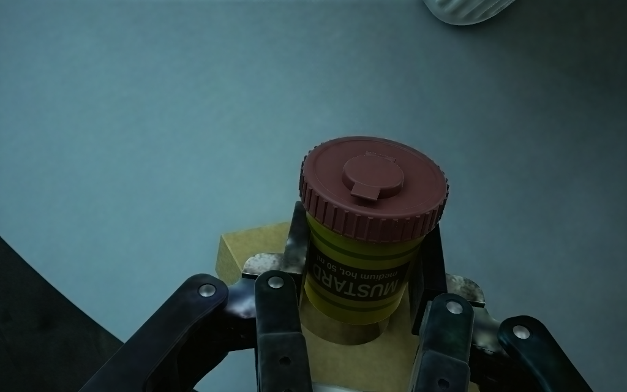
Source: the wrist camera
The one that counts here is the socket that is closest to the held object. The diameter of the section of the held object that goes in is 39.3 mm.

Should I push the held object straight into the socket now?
No. Tilt the held object's back end 8 deg right, pivoting on its leading end. Move the held object 2.5 mm left and 2.3 mm towards the camera. Then slide it straight in.
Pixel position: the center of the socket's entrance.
[339, 300]
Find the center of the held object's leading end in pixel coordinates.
[352, 288]
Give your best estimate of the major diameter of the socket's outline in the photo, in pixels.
105 px
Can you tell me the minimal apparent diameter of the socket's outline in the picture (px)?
77 px
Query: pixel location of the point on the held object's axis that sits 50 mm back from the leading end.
[373, 182]
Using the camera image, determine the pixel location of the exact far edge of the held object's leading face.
[364, 257]
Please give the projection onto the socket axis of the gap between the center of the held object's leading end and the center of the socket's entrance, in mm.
6.9 mm
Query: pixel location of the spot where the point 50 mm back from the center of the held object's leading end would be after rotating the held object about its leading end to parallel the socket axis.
[393, 188]
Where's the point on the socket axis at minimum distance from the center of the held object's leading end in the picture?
[344, 289]
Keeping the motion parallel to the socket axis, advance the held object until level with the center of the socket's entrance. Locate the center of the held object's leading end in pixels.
[347, 299]
